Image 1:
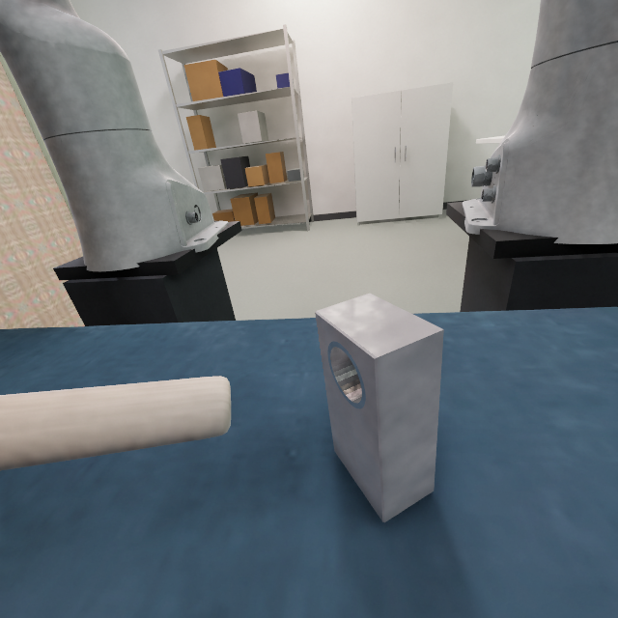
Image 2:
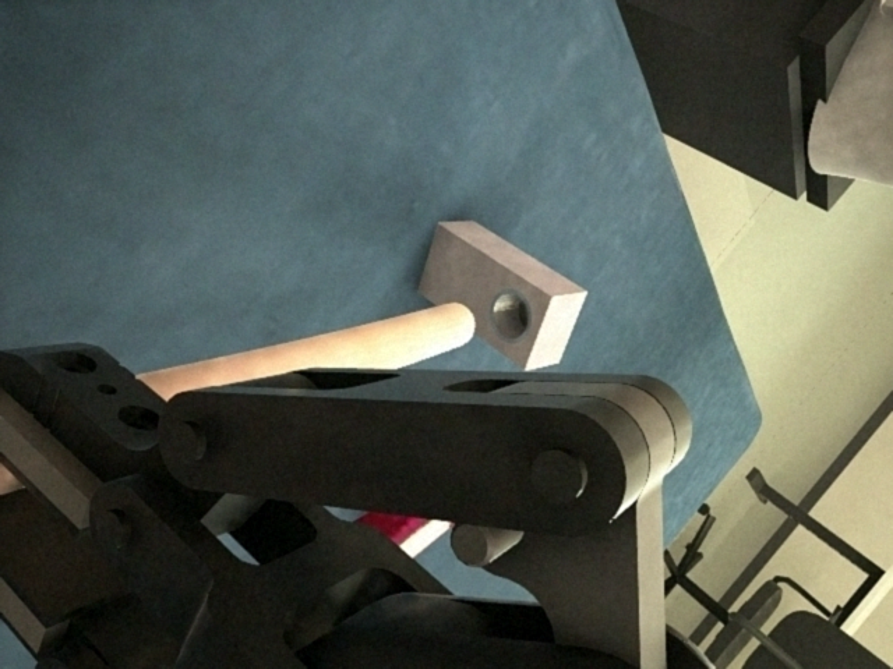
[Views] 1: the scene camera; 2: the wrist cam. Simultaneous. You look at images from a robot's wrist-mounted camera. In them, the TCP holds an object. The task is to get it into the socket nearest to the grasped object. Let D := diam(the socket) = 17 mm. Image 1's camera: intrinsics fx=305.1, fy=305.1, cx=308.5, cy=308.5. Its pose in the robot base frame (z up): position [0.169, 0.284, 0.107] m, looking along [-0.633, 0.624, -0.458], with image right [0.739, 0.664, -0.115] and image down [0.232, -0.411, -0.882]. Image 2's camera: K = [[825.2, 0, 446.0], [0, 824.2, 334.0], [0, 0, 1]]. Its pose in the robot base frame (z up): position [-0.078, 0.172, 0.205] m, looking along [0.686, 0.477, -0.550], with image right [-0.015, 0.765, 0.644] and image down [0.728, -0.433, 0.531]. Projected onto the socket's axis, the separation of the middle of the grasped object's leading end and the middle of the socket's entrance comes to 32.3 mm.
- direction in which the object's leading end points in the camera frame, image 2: [0.47, -0.13, 0.87]
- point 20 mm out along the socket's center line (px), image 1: (280, 401)
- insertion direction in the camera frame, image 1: [0.90, -0.29, 0.33]
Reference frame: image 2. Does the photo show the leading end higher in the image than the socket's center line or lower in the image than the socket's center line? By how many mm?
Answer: higher, 0.5 mm
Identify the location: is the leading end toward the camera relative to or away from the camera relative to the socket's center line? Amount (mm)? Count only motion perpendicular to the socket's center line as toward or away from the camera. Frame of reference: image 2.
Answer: toward, 4.5 mm
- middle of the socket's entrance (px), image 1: (345, 374)
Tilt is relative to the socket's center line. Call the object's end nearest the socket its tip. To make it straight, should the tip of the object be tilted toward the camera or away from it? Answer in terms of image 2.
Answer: The tip should be tilted 17° toward the camera.
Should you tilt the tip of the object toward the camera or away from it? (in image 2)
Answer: toward
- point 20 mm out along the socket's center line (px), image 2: (473, 322)
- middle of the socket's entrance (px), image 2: (510, 316)
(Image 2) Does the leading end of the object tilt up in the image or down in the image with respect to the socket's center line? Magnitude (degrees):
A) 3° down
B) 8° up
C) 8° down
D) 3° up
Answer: D
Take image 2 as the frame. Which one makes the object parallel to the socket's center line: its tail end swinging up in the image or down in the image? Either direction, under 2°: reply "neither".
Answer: up
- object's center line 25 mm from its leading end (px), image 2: (421, 332)
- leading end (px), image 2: (458, 323)
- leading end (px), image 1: (229, 404)
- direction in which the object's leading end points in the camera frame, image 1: [0.95, -0.01, 0.32]
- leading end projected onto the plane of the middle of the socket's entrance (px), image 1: (338, 360)
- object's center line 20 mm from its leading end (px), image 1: (142, 412)
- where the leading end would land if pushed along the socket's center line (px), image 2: (519, 313)
